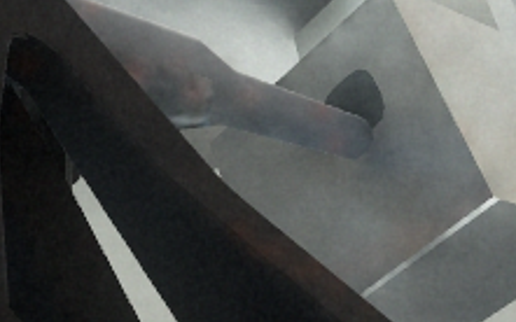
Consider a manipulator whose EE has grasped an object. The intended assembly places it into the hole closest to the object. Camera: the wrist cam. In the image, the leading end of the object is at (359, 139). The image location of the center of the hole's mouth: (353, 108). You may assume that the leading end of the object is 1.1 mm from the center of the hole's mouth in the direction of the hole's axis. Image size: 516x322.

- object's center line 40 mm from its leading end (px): (140, 70)
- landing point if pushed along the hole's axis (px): (365, 141)
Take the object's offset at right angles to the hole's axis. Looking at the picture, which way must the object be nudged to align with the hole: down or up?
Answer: Up
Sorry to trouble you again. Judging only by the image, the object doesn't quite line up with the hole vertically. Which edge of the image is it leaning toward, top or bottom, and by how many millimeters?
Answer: Bottom, 4.0 mm
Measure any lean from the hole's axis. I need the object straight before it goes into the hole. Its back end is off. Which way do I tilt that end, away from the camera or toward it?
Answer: Toward the camera.
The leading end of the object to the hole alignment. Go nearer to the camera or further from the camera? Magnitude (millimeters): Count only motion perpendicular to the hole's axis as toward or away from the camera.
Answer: further, 4.2 mm
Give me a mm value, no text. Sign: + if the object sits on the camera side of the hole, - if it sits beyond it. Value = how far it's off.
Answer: 4.2
